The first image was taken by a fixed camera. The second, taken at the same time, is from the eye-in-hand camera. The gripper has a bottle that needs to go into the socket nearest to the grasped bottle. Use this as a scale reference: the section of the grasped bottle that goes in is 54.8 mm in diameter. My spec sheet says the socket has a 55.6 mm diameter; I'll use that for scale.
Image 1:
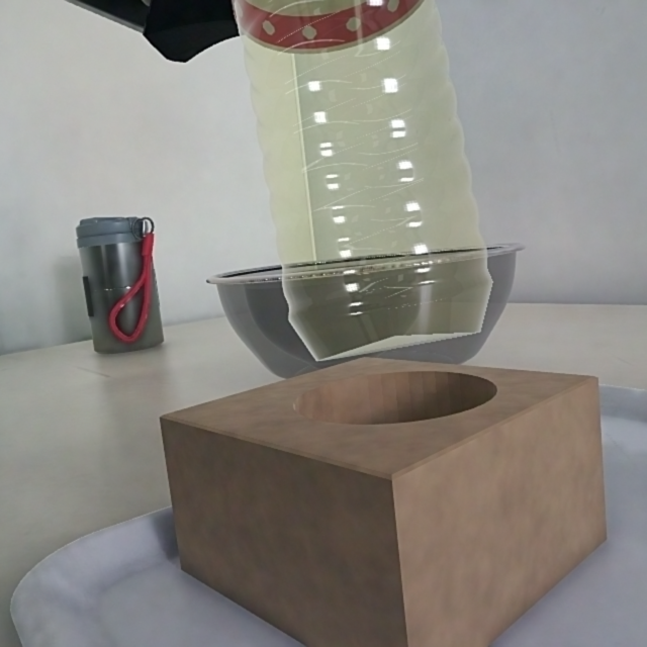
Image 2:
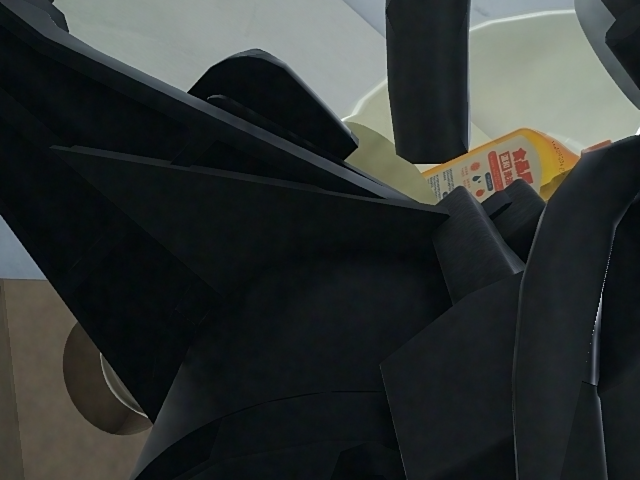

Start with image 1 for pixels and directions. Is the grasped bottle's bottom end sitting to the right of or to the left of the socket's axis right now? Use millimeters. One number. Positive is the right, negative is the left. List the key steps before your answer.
Leading end at [397, 346], socket at [393, 394]
Gap along the axis ≈ 13.7 mm
Pushed straight in, it lands at [402, 396]
Its miss has a component of 8.6 px to the right
Scale that way ≈ 3.68 px/mm
Offset = 8.6 / 3.68 = 2.3 mm
=> 2.3
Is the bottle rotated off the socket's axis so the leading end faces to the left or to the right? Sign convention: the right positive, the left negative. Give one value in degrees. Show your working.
Leading end at [397, 346]
50 mm back along its center line: [364, 166]
If it were straight, that would be at [379, 156]
The difference has a component of 16.5 px to the left
At about 3.78 px/mm, that's 16.5 / 3.78 = 4.4 mm
Its rear end leans asin(4.4 / 50) = 5° that way, so its leading end points to the right
=> 5
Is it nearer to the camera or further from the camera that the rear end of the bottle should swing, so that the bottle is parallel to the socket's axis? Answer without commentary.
Nearer
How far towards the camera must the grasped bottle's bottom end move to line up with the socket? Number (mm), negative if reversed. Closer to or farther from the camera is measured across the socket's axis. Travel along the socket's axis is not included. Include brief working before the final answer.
Image 1: leading end at [397, 346], socket at [393, 394]
Image 2: leading end at [153, 361], socket at [123, 367]
Let g be the gap along the axis, d the offset away from image 1's camera, and s the offset to the right in image 1
s ≈ 2.3 mm
In image 1 it looks 12.4 mm out along the axis: 0.97 g + 0.24 d = 12.4
In image 2 it looks 2.1 mm across the axis (down is positive): -0.87 d - 0.5 s = 2.1
Solving: g = 13.7 mm, d = -3.7 mm
=> -3.7
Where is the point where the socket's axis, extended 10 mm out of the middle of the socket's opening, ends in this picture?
[389, 358]
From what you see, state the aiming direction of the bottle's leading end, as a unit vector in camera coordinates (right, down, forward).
[0.17, 0.98, -0.07]
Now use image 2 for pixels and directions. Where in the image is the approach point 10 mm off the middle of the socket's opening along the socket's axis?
[138, 361]
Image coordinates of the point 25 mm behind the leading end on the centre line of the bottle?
[182, 342]
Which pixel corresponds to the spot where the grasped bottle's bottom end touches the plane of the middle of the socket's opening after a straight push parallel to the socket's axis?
[132, 369]
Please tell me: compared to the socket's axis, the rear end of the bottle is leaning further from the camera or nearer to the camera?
Nearer
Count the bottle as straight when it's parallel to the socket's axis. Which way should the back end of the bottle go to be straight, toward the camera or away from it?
Away from the camera, by 10°.
